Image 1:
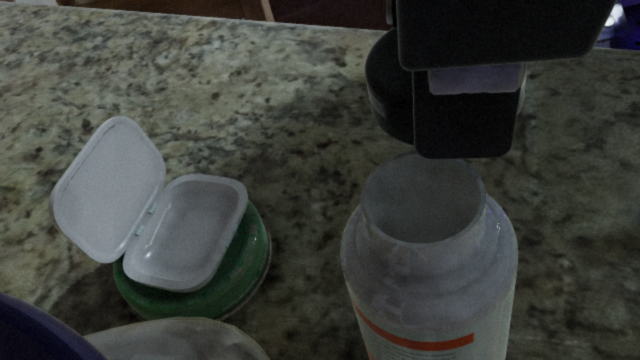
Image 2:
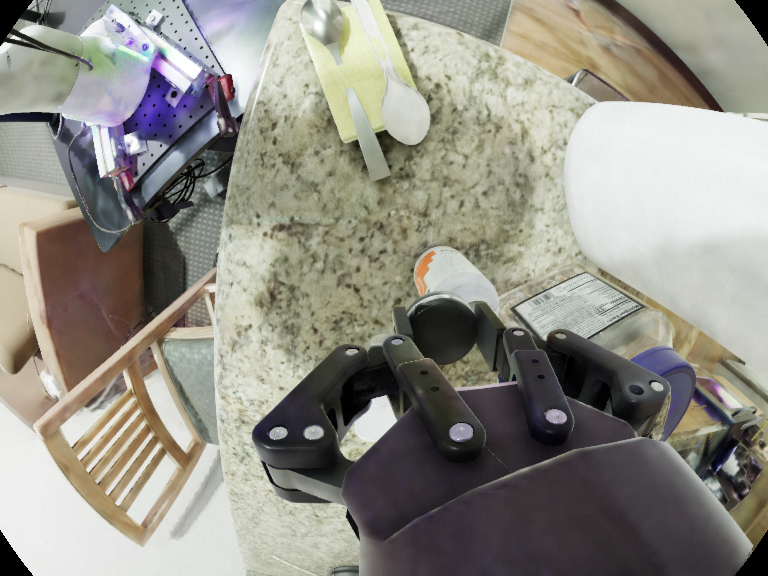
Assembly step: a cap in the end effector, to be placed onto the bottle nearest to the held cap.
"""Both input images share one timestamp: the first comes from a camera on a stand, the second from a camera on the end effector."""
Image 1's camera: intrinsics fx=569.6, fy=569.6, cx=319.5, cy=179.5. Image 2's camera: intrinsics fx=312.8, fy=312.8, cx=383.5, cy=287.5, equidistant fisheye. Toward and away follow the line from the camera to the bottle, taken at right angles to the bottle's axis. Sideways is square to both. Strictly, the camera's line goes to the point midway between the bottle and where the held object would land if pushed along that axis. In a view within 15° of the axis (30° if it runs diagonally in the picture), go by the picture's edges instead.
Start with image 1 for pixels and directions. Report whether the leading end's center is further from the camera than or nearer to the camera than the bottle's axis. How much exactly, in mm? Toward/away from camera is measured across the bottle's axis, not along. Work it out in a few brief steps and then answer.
Image 1: leading end at (445, 97), bottle at (421, 195)
Image 2: leading end at (438, 323), bottle at (474, 324)
Let g be the gap along the axis, d the offset away from image 1's camera, and s the offset to the right in image 1
s ≈ 7.6 mm
In image 1 it looks 25.7 mm out along the axis: 0.62 g + 0.79 d - 0.03 s = 25.7
In image 2 it looks -11.8 mm out along the axis: 0.55 g - 0.47 d - 0.69 s = -11.8
Solving: g = 9.7 mm, d = 25.2 mm
=> Further, 25.2 mm
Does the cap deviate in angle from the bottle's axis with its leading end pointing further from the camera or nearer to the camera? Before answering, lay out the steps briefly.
Leading end at (445, 97)
10 mm back along its center line: (443, 67)
If it were straight, that would be at (444, 68)
The difference has a component of 1.0 px further from the camera
At about 2.53 px/mm, that's 1.0 / 2.53 = 0.4 mm
Its rear end leans asin(0.4 / 10) = 2° that way, so its leading end points nearer to the camera
=> Nearer
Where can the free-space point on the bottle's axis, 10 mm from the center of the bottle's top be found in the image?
(419, 170)
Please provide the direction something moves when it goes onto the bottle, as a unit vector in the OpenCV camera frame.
[0.19, 0.64, 0.75]
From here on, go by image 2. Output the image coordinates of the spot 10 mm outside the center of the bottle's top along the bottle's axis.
(479, 332)
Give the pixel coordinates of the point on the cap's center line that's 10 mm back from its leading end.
(441, 332)
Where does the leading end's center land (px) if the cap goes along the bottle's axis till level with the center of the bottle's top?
(434, 315)
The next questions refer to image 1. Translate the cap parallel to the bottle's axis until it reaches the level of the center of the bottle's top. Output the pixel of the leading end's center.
(446, 122)
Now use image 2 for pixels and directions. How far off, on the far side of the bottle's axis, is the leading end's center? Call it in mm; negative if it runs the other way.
-19.0
